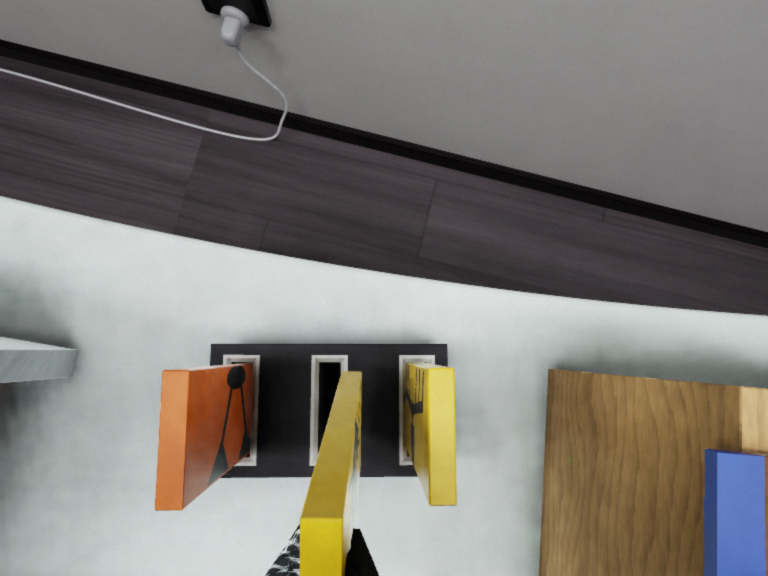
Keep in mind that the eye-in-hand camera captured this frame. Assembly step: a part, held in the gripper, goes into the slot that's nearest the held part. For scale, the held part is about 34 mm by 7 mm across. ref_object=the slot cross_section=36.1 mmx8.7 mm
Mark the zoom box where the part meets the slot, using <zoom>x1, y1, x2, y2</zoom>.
<zoom>170, 256, 490, 576</zoom>
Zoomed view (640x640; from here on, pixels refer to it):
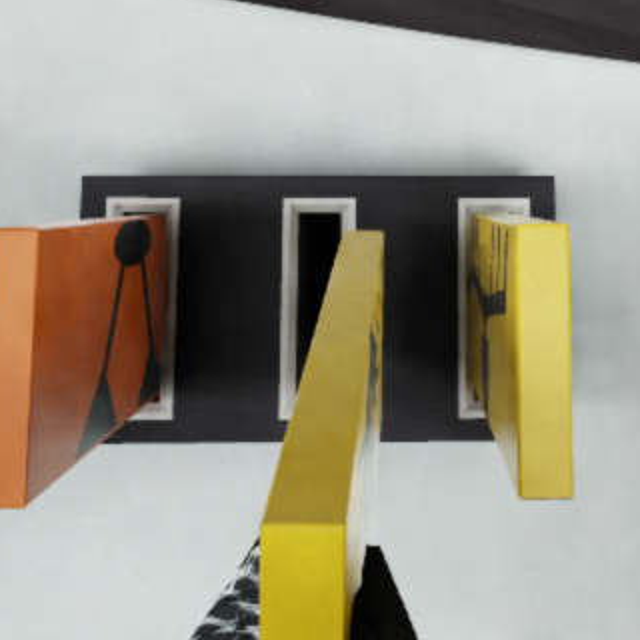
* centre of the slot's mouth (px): [317, 307]
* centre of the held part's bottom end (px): [362, 325]
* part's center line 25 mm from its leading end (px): [353, 384]
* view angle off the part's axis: 20 deg
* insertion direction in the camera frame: [-0.03, 0.13, 0.99]
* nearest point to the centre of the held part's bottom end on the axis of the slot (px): [310, 318]
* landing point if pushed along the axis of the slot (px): [365, 313]
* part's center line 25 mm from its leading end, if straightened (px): [356, 348]
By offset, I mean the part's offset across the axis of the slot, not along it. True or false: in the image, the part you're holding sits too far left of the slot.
False
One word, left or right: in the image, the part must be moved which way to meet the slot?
left
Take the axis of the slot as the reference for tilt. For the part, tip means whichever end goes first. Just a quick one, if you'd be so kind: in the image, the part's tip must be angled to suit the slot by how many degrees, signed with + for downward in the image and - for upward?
+13°
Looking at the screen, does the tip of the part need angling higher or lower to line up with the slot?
Lower
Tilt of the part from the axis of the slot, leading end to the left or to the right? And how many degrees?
1 deg right
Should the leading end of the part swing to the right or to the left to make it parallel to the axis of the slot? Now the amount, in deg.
1 deg left
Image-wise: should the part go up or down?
Up
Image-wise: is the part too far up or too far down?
Too far down
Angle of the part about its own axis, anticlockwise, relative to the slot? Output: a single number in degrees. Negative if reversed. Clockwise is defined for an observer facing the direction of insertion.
-1
